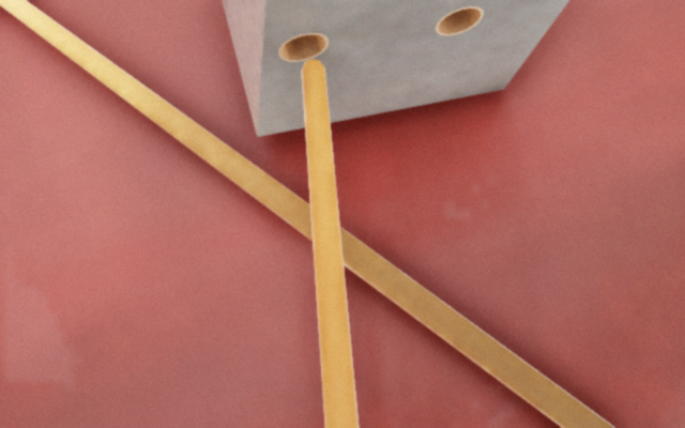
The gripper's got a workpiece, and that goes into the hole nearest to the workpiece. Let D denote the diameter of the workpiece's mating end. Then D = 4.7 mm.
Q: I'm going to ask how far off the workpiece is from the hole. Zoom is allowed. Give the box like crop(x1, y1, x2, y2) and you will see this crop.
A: crop(230, 0, 470, 240)
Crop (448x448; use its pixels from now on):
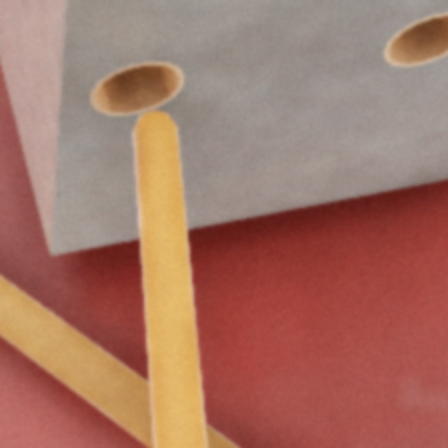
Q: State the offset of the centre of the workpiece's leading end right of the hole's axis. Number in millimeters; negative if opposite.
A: +0.8
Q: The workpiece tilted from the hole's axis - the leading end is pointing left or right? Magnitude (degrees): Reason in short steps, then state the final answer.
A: Leading end at x=154, y=118
30 mm back along its center line: x=178, y=419
If it were straight, that would be at x=237, y=408
The difference has a component of 59.9 px left
At about 11.08 px/mm, that's 59.9 / 11.08 = 5.4 mm
Its back end leans asin(5.4 / 30) = 10° that way, so its leading end points right
So: right, 10°
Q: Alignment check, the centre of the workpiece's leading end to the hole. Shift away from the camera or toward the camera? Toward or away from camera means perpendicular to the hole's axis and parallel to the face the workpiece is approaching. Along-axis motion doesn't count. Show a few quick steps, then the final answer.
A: Leading end at x=154, y=118, hole at x=137, y=89
Gap along the axis ≈ 5.3 mm
Pushed straight in, it lands at x=140, y=71
Its miss has a component of 16.6 px toward the camera
Scale that way ≈ 5.06 px/mm
Offset = 16.6 / 5.06 = 3.3 mm
So: away
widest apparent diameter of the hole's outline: 85 px
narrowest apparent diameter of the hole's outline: 42 px
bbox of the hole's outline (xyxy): [95, 64, 178, 112]
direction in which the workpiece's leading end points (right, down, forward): [-0.08, -0.96, 0.27]
